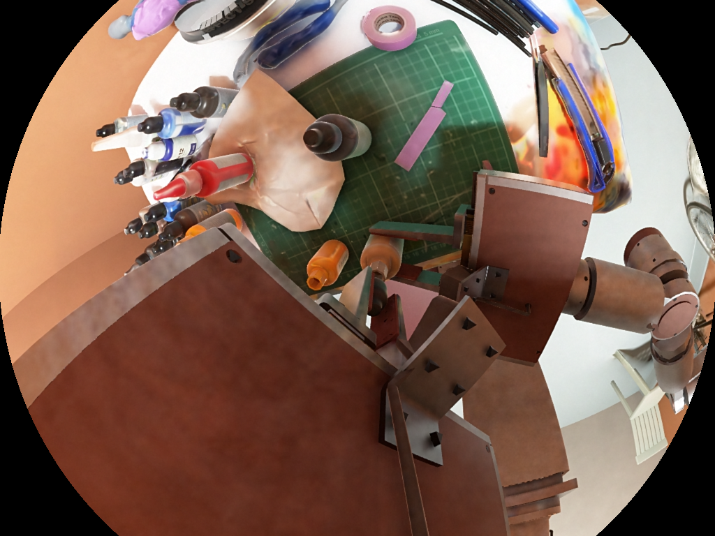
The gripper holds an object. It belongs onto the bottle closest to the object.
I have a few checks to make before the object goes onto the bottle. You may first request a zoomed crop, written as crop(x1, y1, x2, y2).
crop(320, 240, 420, 340)
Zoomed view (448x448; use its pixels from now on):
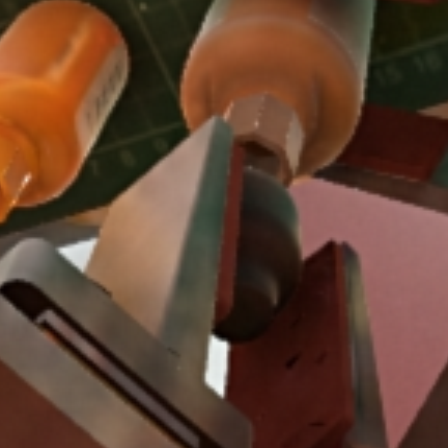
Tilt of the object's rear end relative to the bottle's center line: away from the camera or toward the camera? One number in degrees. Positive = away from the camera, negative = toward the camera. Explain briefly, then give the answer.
If it were straight, the object would be seen about 35° from end-on
It's seen about 26° from end-on
Its rear end leans 35 - 26 = 9° toward the camera, so its leading end points away from the camera
=> -9
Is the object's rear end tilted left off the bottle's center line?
no
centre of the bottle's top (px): (249, 171)
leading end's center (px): (236, 223)
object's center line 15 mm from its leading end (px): (236, 269)
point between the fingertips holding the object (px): (235, 234)
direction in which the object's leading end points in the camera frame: [0.05, -0.36, 0.93]
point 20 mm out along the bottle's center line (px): (230, 240)
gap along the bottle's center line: 15.8 mm
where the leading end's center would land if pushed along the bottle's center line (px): (250, 170)
